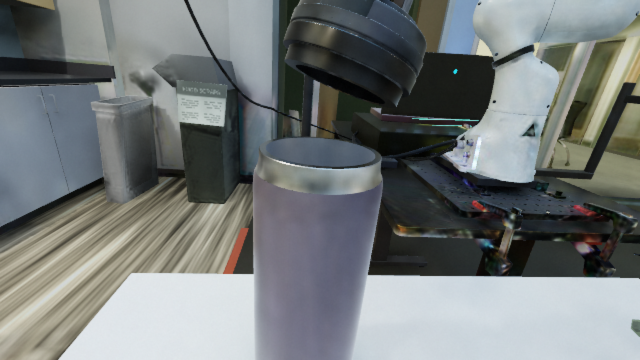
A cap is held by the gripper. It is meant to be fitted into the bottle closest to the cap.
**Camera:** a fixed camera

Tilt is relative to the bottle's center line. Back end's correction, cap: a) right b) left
b
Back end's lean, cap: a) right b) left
a
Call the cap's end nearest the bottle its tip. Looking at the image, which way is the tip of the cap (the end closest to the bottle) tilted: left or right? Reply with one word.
left
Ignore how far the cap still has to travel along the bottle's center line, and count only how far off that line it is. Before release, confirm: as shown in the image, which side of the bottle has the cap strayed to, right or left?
Right
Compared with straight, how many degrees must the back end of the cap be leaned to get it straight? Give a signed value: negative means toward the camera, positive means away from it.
-7°
